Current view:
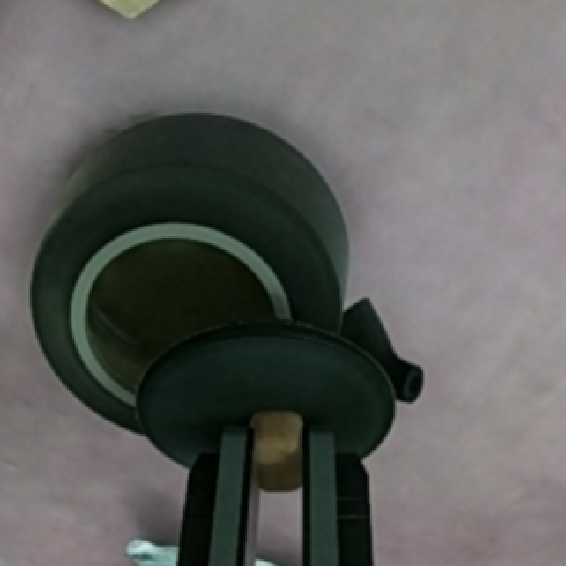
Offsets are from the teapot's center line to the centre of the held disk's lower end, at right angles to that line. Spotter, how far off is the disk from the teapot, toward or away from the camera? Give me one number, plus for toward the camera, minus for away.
-3 mm

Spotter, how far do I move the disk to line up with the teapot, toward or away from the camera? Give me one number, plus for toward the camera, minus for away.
+3 mm

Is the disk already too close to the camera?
No

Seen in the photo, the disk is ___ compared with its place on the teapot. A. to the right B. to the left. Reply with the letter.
A

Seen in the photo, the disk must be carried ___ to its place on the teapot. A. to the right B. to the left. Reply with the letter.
B

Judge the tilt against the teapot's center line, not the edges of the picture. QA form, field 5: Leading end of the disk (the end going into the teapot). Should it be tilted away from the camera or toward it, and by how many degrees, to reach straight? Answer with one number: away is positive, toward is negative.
16.1°

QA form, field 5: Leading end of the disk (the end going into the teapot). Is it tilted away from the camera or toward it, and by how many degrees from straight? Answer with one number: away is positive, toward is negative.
-16.1°

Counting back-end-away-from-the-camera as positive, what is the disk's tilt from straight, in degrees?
16.1 degrees

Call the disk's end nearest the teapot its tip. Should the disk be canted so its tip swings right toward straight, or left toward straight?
Right

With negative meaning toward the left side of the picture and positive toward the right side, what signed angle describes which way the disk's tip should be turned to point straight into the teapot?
+1.9°

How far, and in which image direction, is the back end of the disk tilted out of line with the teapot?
1.9° to the right
